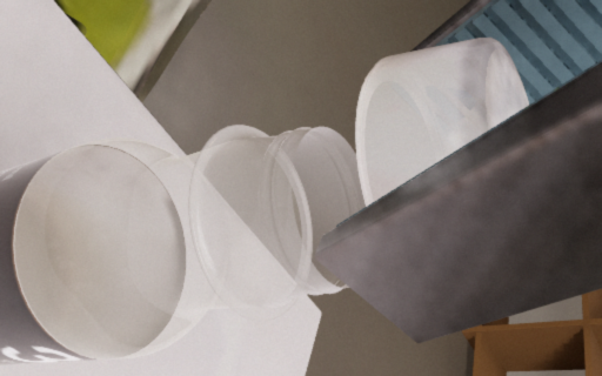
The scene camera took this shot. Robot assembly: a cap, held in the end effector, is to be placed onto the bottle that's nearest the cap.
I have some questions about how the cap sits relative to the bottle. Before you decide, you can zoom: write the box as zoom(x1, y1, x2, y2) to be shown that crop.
zoom(190, 0, 540, 350)
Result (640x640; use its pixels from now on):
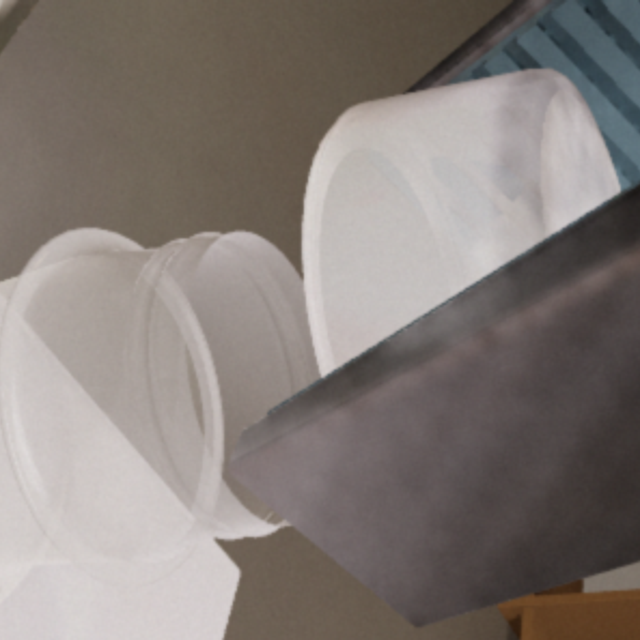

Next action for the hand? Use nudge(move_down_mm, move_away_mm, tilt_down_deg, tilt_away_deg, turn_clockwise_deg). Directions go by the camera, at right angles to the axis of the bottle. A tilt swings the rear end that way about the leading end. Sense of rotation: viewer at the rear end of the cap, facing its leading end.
nudge(3.8, -0.3, -1, 0, 0)

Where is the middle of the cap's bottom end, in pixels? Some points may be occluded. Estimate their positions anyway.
(397, 313)

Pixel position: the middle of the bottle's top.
(245, 381)

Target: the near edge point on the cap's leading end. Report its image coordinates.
(305, 328)

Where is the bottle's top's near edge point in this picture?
(160, 400)

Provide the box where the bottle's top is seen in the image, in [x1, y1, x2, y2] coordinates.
[155, 231, 318, 532]

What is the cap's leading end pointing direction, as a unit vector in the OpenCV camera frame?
[-0.84, 0.15, 0.52]

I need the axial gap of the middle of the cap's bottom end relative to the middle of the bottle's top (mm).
18.7

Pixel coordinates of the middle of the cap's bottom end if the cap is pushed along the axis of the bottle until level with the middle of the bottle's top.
(239, 346)
